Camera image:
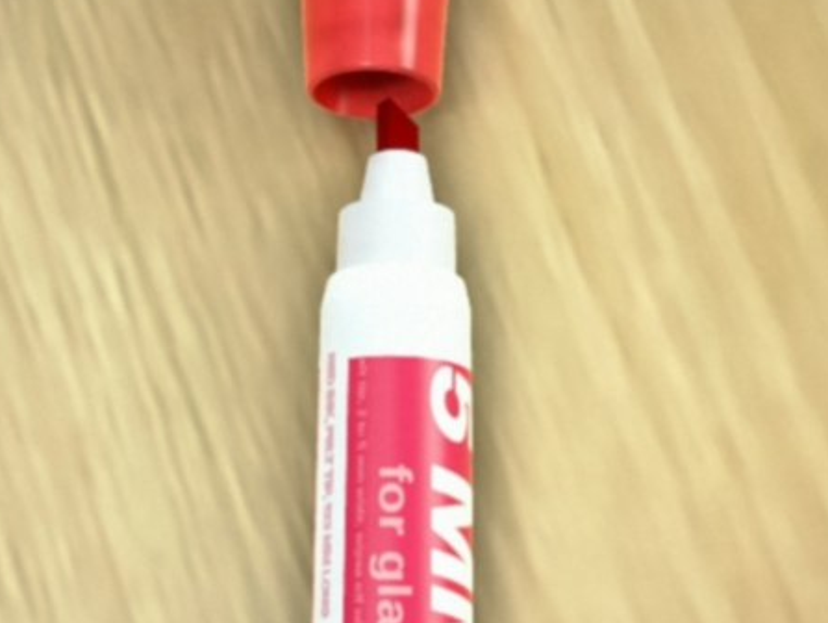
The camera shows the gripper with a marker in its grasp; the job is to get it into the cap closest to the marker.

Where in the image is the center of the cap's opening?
(372, 94)
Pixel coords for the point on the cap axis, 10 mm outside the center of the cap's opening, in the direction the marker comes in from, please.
(371, 179)
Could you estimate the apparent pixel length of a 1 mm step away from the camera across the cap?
3.6
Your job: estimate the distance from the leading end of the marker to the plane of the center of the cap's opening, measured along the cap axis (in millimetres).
1.1 mm
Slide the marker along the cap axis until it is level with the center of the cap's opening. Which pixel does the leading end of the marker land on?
(392, 94)
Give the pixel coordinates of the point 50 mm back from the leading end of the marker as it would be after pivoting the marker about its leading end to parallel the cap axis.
(385, 547)
